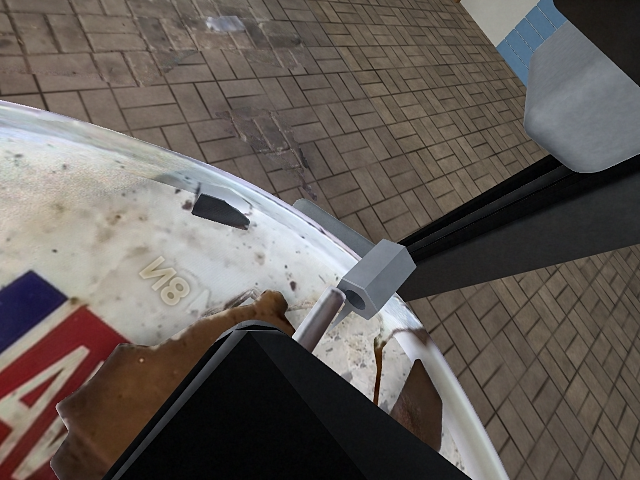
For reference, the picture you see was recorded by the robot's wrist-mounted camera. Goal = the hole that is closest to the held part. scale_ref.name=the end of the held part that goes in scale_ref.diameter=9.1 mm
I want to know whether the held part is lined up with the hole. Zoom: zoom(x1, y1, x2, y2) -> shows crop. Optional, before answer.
zoom(270, 270, 370, 370)
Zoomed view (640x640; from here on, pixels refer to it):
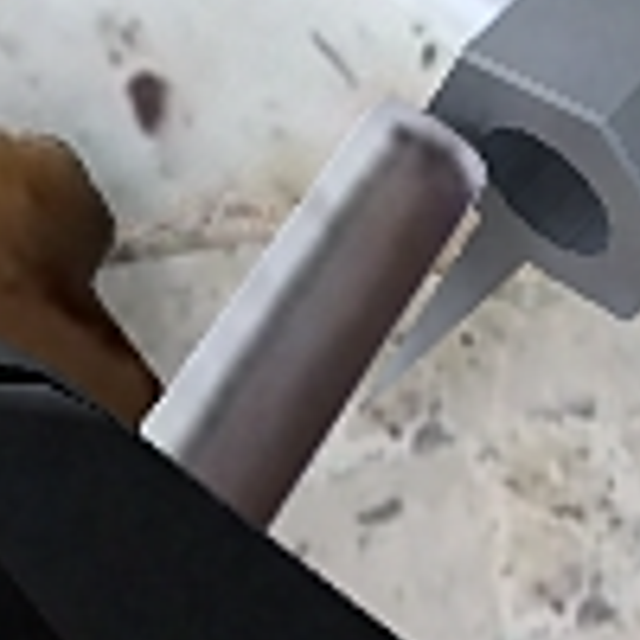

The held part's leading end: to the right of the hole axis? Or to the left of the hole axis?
Left

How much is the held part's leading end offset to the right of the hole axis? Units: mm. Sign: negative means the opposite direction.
-7.2

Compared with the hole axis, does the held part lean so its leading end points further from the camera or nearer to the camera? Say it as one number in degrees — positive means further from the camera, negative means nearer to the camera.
-12

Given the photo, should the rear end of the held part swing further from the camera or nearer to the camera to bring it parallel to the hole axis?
Nearer

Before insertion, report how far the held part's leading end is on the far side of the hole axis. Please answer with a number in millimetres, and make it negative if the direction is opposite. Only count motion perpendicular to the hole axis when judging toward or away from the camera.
2.5

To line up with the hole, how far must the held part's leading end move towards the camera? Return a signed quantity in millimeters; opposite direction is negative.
2.5

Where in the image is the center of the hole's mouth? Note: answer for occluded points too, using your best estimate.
(544, 191)

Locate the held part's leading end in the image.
(433, 135)

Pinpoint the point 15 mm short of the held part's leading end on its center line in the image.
(297, 339)

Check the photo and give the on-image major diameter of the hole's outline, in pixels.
169

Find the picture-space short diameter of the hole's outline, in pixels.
74

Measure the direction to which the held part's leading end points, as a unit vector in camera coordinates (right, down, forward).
[0.57, -0.75, 0.35]

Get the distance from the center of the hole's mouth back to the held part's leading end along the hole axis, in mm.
1.5

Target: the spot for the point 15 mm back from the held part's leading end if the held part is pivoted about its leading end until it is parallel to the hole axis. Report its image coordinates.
(268, 297)

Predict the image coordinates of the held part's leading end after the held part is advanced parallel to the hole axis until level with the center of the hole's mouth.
(448, 120)

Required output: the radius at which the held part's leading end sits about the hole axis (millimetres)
7.6
